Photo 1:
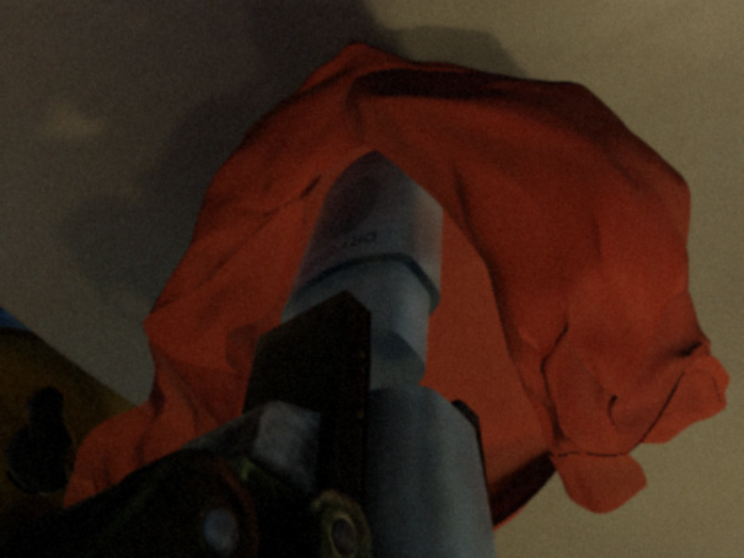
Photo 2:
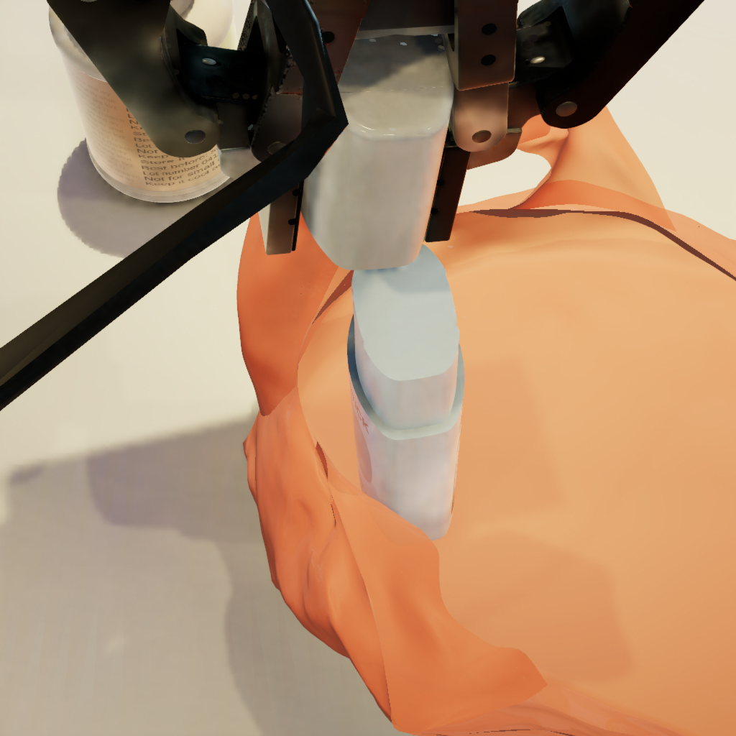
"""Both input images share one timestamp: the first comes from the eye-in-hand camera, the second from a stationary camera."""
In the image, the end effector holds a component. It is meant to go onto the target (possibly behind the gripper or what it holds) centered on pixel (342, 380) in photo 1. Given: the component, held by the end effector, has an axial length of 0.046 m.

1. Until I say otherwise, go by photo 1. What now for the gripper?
Swing the component's rear end 8.3 degrees left and 3.0 degrees closer to the camera, pivoting on its leading end. Shift the component 4 mm left and 15 mm farther from the camera. Then push it straight on.
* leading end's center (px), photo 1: (349, 455)
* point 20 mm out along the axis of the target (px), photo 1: (328, 447)
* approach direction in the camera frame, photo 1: [0.11, -0.58, 0.81]
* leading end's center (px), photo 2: (360, 192)
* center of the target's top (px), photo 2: (404, 308)
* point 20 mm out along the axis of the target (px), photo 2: (404, 264)
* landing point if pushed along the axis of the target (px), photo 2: (365, 267)
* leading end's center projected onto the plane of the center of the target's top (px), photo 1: (370, 337)
